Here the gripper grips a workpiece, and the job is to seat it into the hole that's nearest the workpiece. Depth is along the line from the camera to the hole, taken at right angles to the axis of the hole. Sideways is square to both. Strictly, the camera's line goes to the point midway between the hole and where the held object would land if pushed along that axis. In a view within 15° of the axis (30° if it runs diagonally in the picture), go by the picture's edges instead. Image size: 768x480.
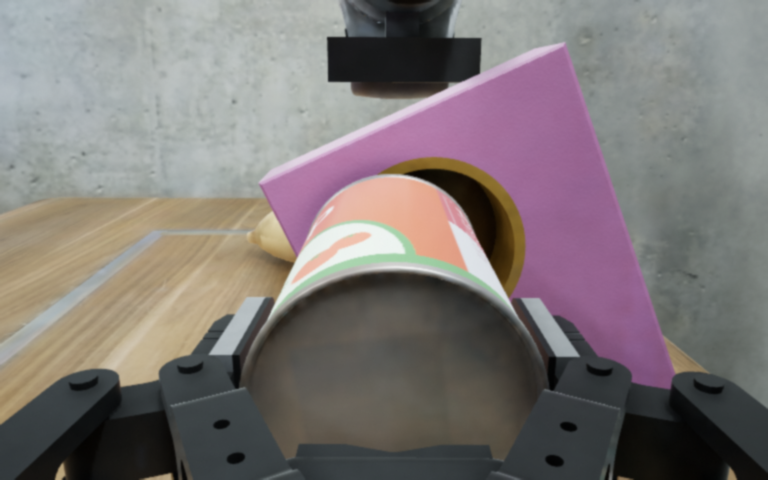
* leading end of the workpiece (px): (391, 259)
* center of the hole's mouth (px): (430, 253)
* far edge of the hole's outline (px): (457, 326)
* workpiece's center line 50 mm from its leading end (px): (392, 313)
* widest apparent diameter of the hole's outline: 170 px
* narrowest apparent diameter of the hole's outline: 161 px
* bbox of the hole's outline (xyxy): [345, 168, 513, 331]
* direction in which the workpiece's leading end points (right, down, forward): [0.01, -0.29, 0.96]
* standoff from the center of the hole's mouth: 5 mm
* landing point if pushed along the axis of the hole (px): (390, 255)
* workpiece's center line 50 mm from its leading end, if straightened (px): (404, 308)
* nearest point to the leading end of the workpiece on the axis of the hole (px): (432, 257)
